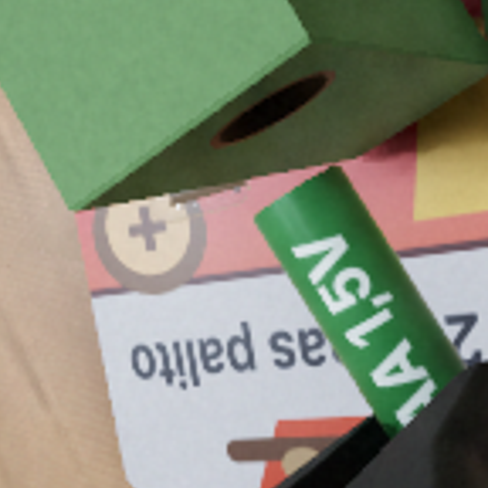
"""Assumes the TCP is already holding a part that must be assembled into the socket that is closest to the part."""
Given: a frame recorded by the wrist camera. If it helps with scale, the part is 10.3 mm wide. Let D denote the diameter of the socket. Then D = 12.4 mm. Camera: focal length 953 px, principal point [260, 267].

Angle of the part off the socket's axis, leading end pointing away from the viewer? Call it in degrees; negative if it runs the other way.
-5

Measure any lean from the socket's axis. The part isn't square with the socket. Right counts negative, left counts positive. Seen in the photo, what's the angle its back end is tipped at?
-2°

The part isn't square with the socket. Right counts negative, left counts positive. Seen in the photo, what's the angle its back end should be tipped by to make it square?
2°

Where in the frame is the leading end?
[294, 189]

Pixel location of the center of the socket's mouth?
[273, 110]

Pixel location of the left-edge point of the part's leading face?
[250, 217]

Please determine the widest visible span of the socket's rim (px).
126

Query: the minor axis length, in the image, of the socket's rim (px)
26

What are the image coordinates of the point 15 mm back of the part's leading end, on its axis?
[374, 317]

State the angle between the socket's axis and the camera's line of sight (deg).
78

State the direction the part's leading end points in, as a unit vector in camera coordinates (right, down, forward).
[-0.53, -0.85, -0.01]

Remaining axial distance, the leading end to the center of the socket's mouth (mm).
7.8 mm

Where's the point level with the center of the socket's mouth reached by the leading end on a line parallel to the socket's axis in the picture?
[255, 121]
